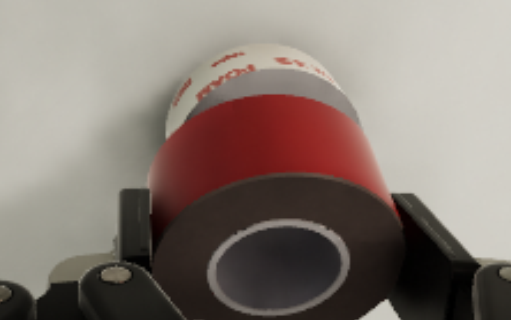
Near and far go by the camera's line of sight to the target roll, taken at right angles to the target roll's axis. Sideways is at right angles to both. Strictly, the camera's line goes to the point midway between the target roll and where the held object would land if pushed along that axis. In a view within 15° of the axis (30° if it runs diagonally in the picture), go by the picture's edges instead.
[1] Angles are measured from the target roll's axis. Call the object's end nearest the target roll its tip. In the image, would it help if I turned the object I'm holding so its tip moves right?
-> No
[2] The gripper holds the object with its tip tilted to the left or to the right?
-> The tip is tilted to the right.
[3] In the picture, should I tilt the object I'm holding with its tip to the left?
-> Yes
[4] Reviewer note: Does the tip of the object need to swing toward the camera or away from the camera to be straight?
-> The tip needs to swing 10.0° away from the camera.
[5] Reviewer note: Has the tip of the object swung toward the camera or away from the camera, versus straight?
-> The tip has swung 10.0° toward the camera.
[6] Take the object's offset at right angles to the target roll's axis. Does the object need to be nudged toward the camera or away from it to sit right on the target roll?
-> Toward it
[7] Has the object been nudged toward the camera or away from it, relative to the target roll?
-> Away from it
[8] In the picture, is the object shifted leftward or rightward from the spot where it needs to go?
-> It's shifted leftward.
